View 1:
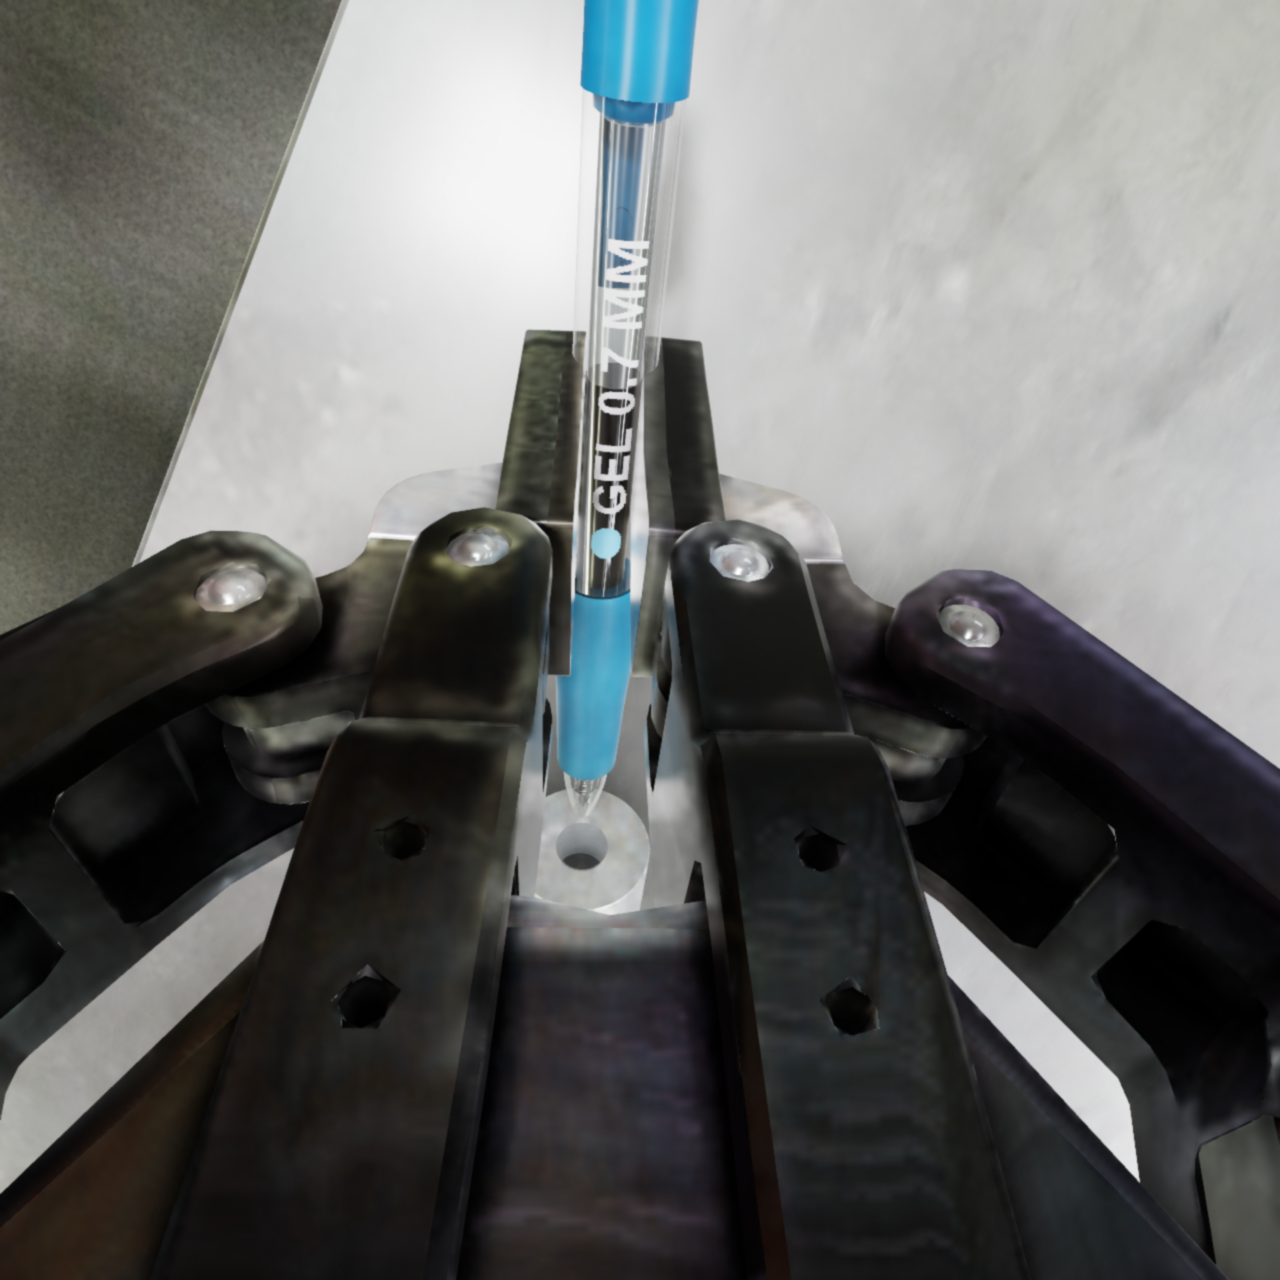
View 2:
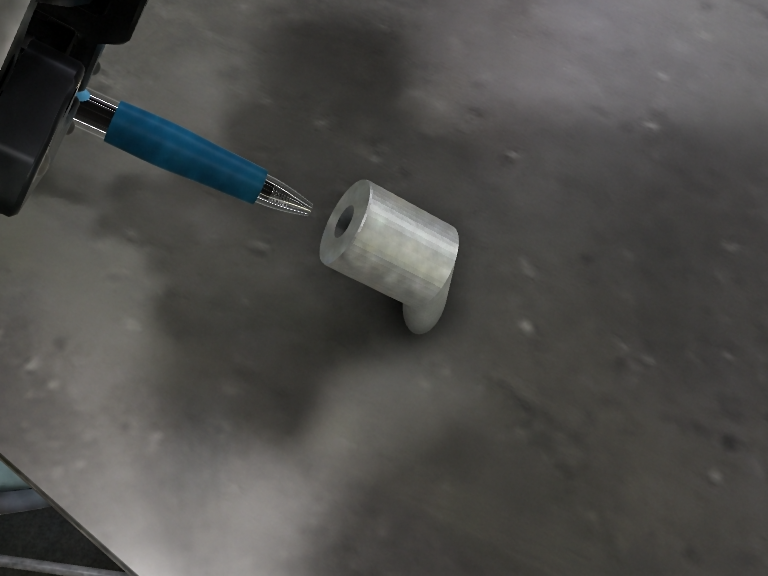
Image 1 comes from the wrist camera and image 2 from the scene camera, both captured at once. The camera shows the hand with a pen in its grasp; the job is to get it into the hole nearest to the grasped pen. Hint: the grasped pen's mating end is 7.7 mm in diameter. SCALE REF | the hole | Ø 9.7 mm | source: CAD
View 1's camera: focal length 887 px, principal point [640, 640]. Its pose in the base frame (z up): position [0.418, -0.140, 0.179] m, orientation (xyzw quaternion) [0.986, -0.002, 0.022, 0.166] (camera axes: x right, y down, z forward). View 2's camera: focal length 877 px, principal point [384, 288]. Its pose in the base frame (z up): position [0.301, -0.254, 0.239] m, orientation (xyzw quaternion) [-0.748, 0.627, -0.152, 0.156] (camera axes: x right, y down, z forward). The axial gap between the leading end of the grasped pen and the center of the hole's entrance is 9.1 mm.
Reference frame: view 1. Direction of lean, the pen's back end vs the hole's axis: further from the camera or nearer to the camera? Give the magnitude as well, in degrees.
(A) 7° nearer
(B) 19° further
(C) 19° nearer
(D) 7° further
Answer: D
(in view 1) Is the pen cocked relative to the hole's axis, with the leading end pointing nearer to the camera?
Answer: Yes
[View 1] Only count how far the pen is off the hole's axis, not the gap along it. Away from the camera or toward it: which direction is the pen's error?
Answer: Away from the camera.
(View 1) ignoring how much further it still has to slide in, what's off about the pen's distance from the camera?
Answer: it's too far
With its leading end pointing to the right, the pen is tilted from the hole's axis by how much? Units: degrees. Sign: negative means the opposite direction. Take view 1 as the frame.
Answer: -1
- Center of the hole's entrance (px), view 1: [581, 845]
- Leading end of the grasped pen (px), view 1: [582, 809]
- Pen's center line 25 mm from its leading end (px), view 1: [589, 715]
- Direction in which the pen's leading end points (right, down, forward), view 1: [-0.09, 0.73, 0.68]
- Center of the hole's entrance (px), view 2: [344, 221]
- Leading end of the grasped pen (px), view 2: [310, 210]
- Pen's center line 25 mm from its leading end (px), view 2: [222, 170]
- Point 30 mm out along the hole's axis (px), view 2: [244, 170]
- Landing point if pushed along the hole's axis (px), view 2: [339, 225]
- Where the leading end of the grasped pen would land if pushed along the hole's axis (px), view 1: [581, 833]
